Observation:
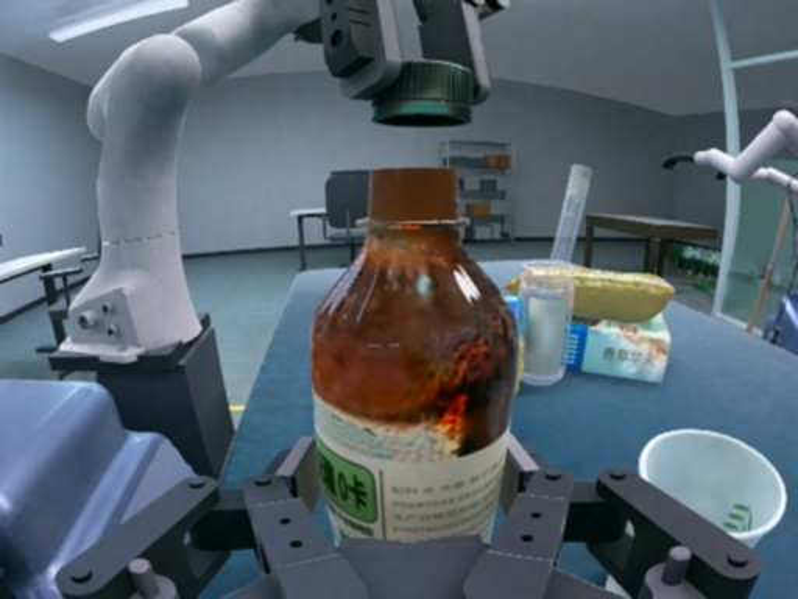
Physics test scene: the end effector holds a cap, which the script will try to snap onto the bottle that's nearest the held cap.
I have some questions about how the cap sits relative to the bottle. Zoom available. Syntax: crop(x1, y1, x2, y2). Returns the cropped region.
crop(330, 40, 510, 220)
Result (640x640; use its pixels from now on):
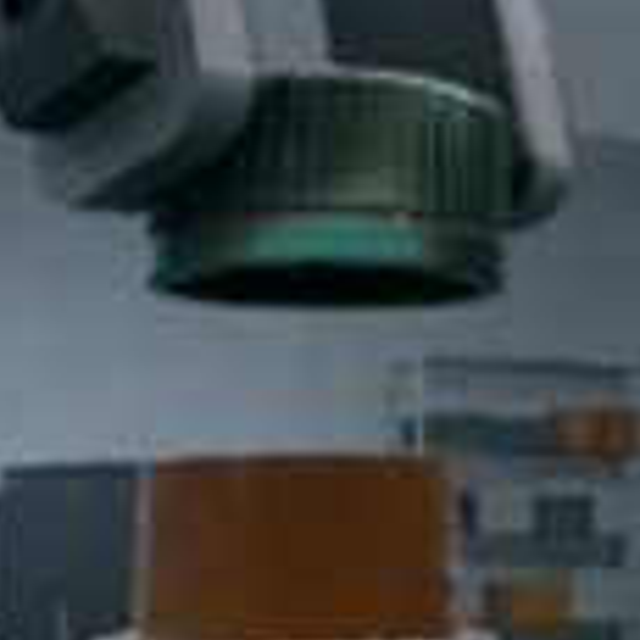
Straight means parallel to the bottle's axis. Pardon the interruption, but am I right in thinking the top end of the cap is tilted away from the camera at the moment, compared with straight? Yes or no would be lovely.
No
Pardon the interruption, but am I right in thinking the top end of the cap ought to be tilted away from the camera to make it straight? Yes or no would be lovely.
Yes
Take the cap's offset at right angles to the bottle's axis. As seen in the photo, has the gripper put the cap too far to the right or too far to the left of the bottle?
It has put it too far to the right.
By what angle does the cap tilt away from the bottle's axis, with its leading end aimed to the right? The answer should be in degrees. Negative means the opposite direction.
-1
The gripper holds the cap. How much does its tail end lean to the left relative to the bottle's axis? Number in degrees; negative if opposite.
-1
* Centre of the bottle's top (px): (298, 462)
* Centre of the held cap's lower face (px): (324, 288)
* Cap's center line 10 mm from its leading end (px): (325, 177)
